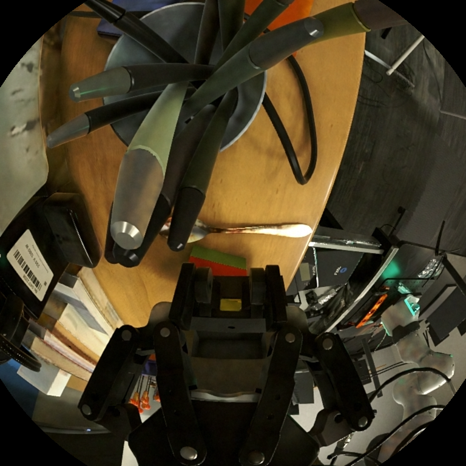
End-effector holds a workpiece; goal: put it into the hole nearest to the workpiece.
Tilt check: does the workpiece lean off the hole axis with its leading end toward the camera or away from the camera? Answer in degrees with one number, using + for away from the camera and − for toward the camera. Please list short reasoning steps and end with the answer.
Leading end at [231, 313]
50 mm back along its center line: [230, 280]
If it were straight, that would be at [231, 273]
The difference has a component of 6.9 px toward the camera
At about 1.21 px/mm, that's 6.9 / 1.21 = 5.7 mm
Its tail end leans asin(5.7 / 50) = 7° that way, so its leading end points away from the camera
Answer: 7
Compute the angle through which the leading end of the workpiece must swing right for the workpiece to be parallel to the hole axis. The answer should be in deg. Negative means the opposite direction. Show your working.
Leading end at [231, 313]
50 mm back along its center line: [230, 280]
If it were straight, that would be at [231, 273]
The difference has a component of 1.5 px left
At about 1.64 px/mm, that's 1.5 / 1.64 = 0.9 mm
Its tail end leans asin(0.9 / 50) = 1° that way, so its leading end points right
Answer: -1
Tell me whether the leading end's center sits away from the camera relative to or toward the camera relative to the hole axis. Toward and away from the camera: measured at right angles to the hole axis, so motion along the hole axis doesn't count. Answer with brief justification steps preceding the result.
Leading end at [231, 313], hole at [229, 344]
Gap along the axis ≈ 58.1 mm
Pushed straight in, it lands at [232, 340]
Its miss has a component of 3.9 px away from the camera
Scale that way ≈ 0.84 px/mm
Offset = 3.9 / 0.84 = 4.6 mm
Answer: Away
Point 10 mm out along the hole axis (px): [229, 340]
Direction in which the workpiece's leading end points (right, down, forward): [0.02, 0.75, 0.67]
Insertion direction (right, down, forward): [0.01, 0.82, 0.58]
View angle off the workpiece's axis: 24°
